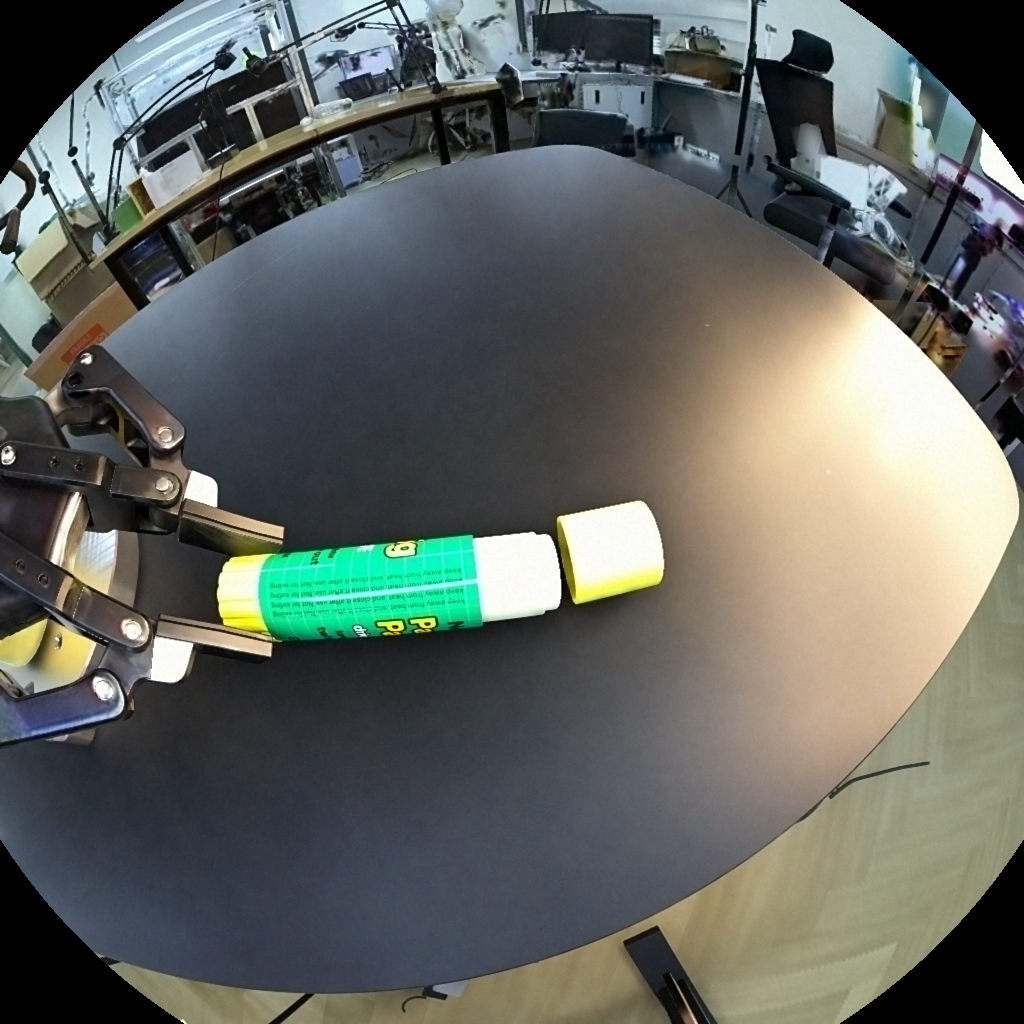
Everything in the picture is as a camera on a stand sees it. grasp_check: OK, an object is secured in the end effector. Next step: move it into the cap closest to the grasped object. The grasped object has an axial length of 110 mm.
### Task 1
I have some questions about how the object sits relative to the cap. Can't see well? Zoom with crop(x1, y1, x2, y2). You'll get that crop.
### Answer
crop(230, 360, 620, 750)
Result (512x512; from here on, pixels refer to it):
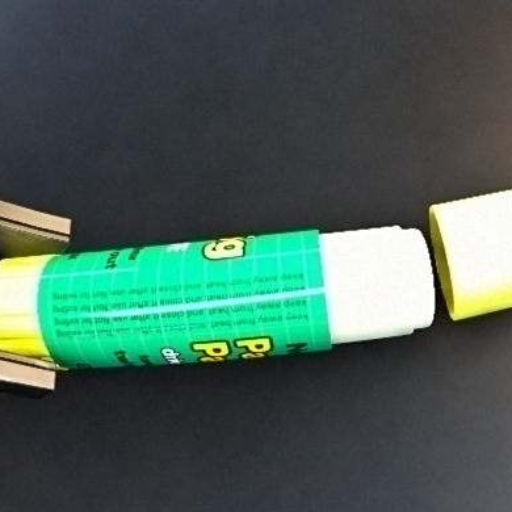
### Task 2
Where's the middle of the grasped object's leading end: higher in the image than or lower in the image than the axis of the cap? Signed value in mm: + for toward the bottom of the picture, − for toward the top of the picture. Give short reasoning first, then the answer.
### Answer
Leading end at [422, 277], cap at [441, 263]
Gap along the axis ≈ 5.8 mm
Pushed straight in, it lands at [445, 272]
Its miss has a component of 9.9 px toward the bottom of the picture
Scale that way ≈ 3.92 px/mm
Offset = 9.9 / 3.92 = 2.5 mm
=> +2.5
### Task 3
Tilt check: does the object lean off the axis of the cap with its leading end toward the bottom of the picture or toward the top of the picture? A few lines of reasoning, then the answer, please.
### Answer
Leading end at [422, 277]
50 mm back along its center line: [222, 299]
If it were straight, that would be at [230, 314]
The difference has a component of 15.5 px toward the top of the picture
At about 3.97 px/mm, that's 15.5 / 3.97 = 3.9 mm
Its rear end leans asin(3.9 / 50) = 4° that way, so its leading end points toward the bottom of the picture
=> down
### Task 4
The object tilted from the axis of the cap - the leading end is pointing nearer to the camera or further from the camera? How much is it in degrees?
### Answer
7 deg further
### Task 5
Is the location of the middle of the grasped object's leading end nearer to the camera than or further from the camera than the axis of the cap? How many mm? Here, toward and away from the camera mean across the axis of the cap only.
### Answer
Hard to tell from this view: probably between 9.0 mm nearer and 5.0 mm further. A closer look or another angle would help.
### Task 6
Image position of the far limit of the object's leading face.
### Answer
[414, 278]
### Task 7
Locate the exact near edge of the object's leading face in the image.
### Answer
[433, 276]
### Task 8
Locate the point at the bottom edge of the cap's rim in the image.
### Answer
[452, 316]
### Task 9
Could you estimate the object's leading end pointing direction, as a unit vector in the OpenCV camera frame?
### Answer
[0.99, -0.10, 0.12]
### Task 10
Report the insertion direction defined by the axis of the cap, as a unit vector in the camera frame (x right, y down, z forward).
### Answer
[0.98, -0.20, 0.00]
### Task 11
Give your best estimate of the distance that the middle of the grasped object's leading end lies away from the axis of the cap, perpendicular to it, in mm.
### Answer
4.5
